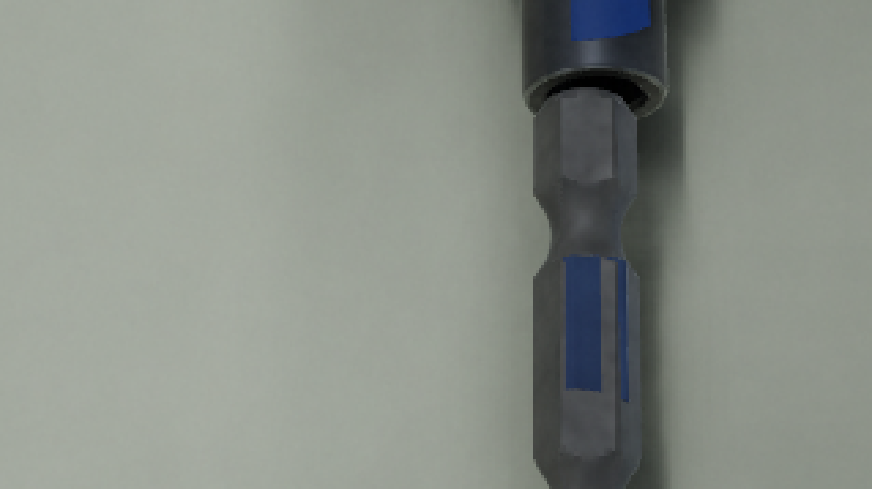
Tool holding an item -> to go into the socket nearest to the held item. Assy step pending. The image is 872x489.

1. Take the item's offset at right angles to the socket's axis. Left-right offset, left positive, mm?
0.8 mm

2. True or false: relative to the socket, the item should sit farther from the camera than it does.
True

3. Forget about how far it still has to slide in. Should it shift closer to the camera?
No
